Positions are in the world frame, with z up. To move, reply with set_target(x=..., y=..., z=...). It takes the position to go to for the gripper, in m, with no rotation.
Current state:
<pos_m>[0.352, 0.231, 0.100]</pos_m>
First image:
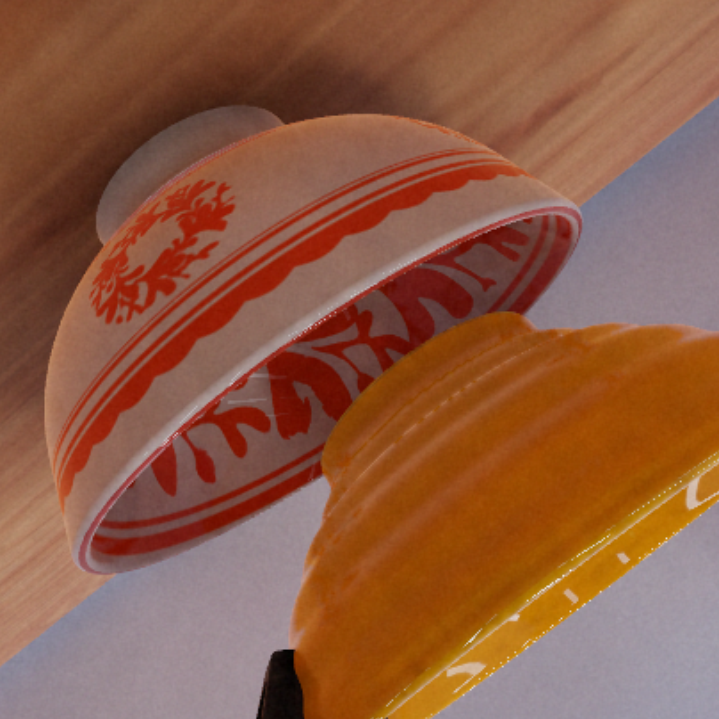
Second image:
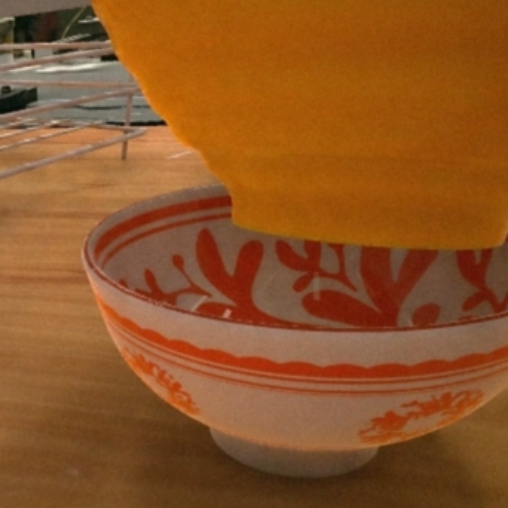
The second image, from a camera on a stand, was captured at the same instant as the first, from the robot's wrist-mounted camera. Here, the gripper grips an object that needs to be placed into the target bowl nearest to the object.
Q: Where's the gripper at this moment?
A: [0.352, 0.231, 0.100]
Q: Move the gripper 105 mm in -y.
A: set_target(x=0.352, y=0.126, z=0.100)
